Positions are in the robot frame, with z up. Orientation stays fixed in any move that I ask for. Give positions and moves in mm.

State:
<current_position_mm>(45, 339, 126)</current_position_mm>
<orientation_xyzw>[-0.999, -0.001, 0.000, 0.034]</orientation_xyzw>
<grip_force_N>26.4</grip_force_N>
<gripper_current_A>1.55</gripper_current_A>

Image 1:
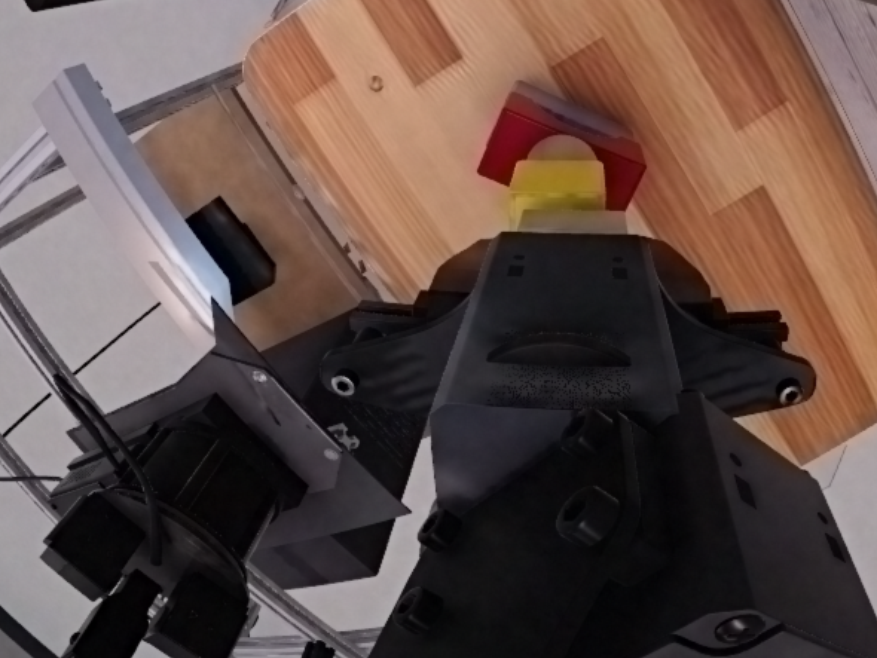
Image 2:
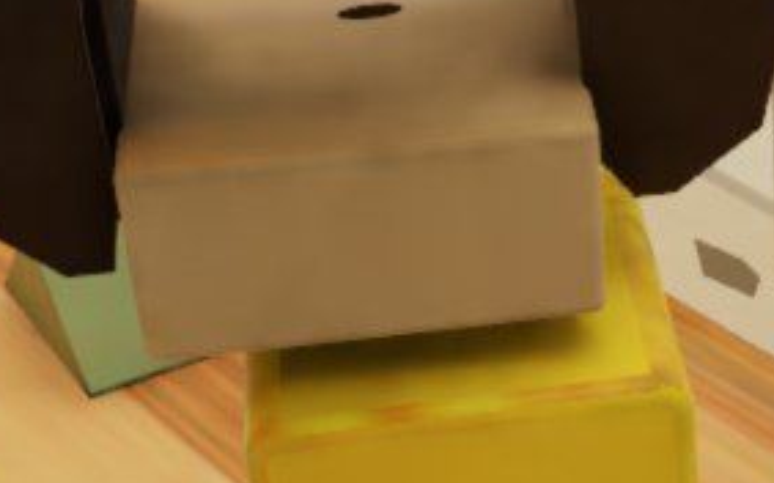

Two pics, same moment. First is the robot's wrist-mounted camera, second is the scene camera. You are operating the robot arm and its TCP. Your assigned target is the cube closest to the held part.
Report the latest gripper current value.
1.55 A
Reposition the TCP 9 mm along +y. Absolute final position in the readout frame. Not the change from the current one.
(45, 348, 126)
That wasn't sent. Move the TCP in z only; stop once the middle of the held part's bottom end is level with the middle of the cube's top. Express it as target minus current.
(0, 0, -3)
